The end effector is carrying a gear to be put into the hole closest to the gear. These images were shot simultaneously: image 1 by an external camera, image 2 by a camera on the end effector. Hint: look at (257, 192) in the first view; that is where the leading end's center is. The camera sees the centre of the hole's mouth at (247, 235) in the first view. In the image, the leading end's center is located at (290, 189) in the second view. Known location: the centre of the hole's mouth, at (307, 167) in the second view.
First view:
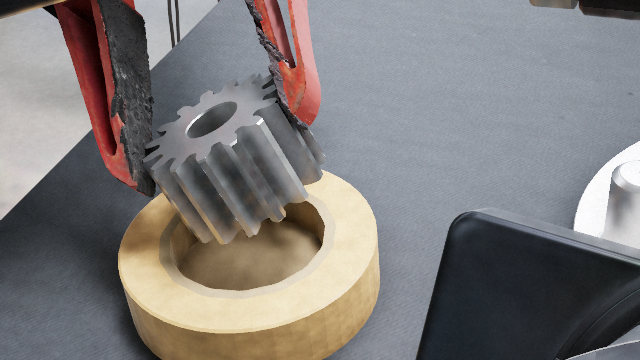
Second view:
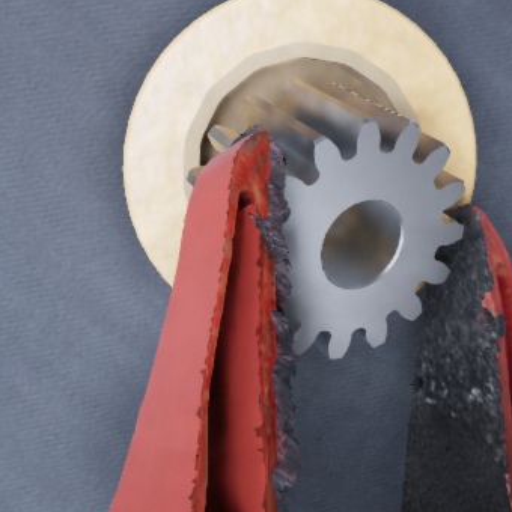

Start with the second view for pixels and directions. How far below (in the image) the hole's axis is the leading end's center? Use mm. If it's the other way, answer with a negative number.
2
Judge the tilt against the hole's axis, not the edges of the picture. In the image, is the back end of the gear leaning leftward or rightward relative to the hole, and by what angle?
Rightward, 18°
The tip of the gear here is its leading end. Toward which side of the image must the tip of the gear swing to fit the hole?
Right
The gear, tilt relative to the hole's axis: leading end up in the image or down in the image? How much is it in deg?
up, 13°
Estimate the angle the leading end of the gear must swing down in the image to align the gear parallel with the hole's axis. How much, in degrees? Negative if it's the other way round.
13
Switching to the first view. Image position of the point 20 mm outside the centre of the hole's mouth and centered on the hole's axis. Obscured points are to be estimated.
(237, 178)
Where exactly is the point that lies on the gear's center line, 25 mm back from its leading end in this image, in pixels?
(211, 120)
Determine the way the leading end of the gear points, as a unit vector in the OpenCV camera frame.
[0.45, 0.76, 0.47]
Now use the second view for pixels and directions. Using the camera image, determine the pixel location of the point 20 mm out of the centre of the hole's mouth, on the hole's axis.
(328, 182)
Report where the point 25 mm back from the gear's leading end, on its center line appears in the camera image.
(362, 244)
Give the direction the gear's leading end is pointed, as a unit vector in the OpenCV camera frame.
[-0.48, -0.33, 0.81]
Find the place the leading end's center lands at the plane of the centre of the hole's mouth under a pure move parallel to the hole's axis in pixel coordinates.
(280, 179)
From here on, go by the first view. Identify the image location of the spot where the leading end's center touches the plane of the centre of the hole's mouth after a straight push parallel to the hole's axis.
(263, 224)
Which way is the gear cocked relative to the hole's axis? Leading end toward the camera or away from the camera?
toward
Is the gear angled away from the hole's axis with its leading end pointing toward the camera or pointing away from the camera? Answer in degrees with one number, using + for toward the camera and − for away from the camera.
9
